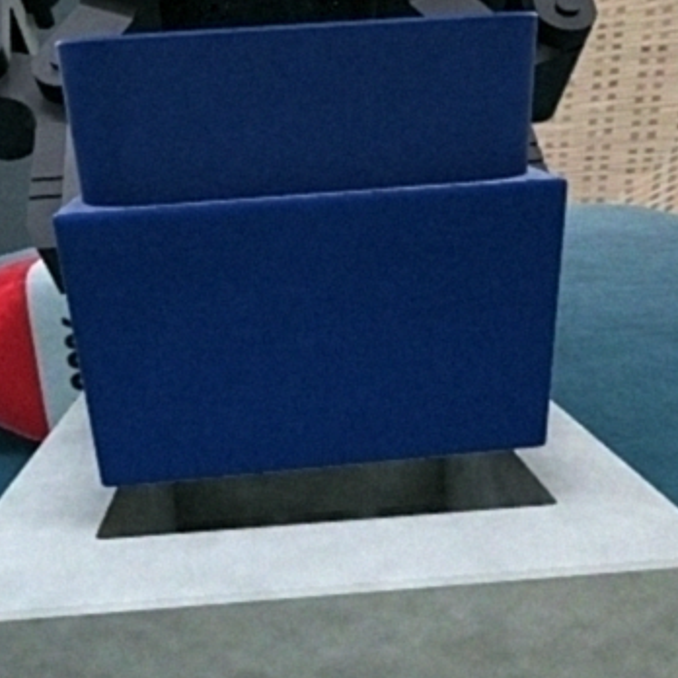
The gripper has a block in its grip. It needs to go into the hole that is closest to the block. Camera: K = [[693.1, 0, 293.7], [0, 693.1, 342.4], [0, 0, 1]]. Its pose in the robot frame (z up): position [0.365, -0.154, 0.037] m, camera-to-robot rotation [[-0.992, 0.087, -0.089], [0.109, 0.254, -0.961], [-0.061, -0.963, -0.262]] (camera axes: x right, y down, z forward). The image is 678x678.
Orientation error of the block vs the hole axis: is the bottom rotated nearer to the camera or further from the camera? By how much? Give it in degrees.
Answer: Further, 7°
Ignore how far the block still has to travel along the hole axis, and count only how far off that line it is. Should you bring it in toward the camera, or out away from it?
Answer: In toward the camera
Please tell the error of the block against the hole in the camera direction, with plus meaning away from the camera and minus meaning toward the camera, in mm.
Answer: +3 mm
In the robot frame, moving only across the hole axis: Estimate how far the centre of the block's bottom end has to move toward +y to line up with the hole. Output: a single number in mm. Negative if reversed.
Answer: 3
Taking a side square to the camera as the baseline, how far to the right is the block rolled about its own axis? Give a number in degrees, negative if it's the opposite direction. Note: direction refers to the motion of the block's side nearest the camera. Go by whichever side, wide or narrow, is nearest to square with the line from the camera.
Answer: 4
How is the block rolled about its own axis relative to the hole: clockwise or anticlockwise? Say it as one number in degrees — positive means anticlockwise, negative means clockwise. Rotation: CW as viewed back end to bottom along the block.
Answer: 2
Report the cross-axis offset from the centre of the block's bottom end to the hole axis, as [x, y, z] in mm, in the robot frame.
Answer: [-0.2, 2.9, 0.0]
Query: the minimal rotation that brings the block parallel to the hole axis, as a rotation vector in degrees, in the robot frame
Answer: [7, -1, 0]
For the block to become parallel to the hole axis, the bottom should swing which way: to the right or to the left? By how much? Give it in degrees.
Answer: 0°
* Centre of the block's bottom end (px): [306, 375]
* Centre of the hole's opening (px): [312, 432]
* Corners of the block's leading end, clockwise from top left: [151, 329], [431, 306], [549, 447], [99, 490]
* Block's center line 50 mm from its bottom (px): [290, 85]
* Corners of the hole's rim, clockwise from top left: [161, 388], [443, 367], [560, 504], [93, 540]
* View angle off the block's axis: 65°
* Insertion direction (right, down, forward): [0.06, 0.96, 0.26]
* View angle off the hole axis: 67°
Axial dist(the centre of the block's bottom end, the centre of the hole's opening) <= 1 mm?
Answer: No
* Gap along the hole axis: 10 mm
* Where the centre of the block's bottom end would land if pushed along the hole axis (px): [309, 426]
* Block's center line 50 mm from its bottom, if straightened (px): [289, 86]
